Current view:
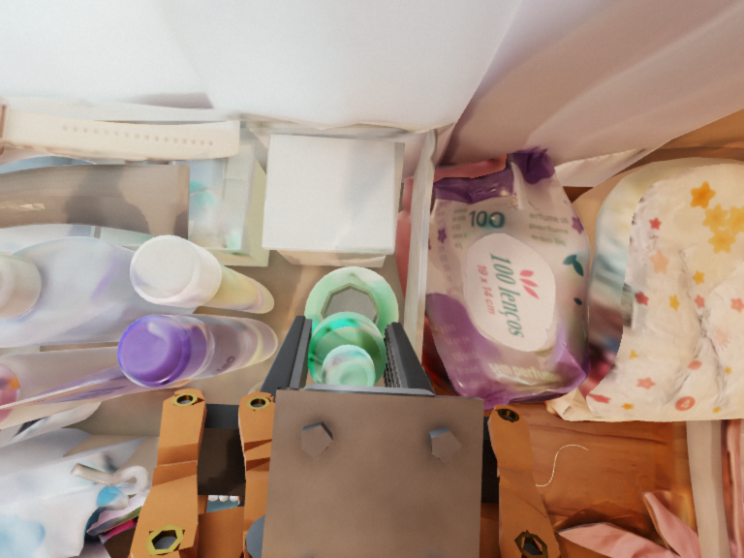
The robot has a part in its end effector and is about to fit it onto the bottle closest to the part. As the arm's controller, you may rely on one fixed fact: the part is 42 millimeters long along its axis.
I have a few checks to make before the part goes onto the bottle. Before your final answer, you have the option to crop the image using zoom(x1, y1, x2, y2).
zoom(230, 220, 470, 460)
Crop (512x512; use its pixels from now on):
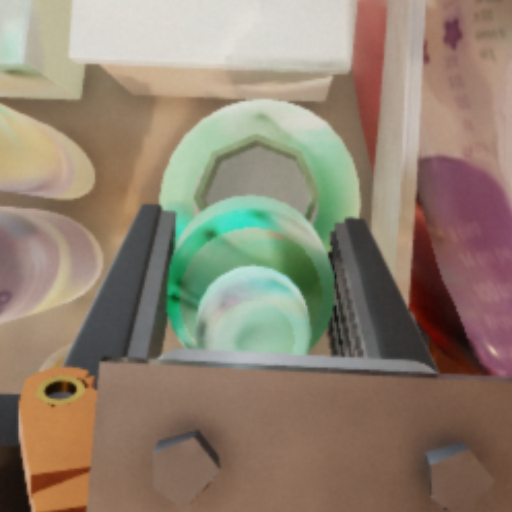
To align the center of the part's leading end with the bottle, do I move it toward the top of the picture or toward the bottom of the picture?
Up
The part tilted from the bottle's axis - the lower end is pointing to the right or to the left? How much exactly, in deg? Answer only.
Left, 3 deg
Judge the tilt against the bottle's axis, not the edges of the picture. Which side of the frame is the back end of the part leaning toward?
Right
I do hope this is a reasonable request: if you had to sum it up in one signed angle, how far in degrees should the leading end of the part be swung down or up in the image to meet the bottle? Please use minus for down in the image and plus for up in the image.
-13°
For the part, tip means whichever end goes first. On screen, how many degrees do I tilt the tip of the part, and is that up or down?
13°, down
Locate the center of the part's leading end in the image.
[249, 272]
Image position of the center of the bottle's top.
[257, 195]
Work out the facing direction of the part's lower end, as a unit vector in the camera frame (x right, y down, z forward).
[-0.08, -0.10, 0.99]
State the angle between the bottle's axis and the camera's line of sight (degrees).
3 deg
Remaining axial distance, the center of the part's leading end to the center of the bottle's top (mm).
Hard to tell from nearly end-on: probably 0 to 18 mm. A side view would settle it.
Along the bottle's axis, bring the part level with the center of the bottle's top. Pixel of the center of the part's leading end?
[250, 270]
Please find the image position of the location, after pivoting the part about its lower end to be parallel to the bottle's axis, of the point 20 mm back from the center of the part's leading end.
[245, 277]
